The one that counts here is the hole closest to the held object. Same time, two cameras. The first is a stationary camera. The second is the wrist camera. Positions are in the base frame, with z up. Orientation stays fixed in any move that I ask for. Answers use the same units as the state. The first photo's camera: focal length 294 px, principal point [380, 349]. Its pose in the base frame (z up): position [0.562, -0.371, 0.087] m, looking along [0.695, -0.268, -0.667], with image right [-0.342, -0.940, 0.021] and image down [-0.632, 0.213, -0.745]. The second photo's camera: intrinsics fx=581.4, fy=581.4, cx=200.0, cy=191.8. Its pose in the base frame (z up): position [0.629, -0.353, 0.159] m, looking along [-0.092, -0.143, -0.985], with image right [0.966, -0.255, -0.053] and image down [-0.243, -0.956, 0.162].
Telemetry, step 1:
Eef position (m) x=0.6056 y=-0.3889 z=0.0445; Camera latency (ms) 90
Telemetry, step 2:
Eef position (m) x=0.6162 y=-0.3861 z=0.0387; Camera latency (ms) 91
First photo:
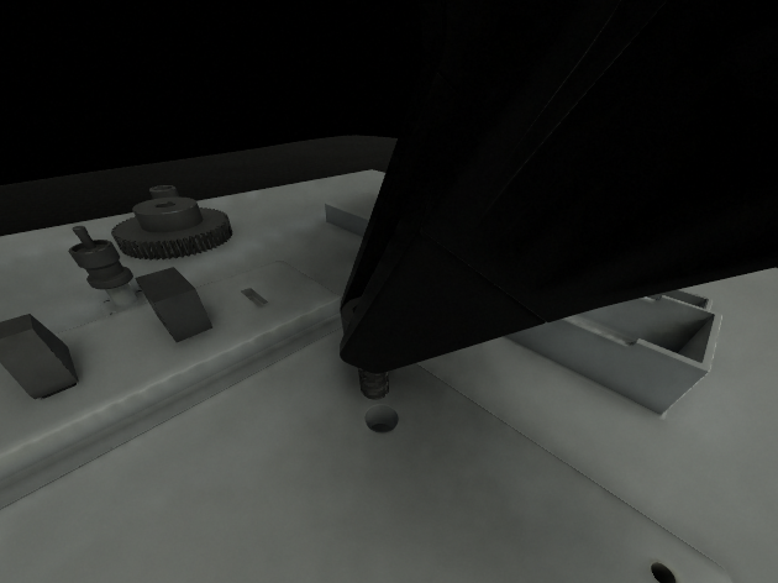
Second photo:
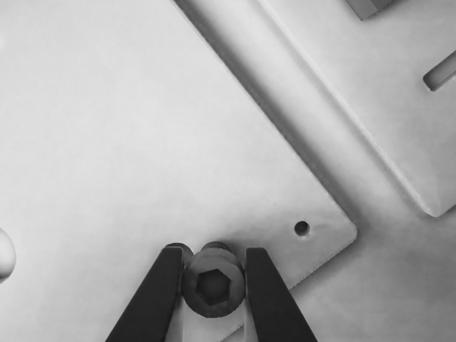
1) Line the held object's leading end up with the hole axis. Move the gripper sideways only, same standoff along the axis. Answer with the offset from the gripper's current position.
x=-0.0096 y=0.0014 z=0.0000
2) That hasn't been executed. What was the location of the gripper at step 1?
x=0.6056 y=-0.3889 z=0.0445
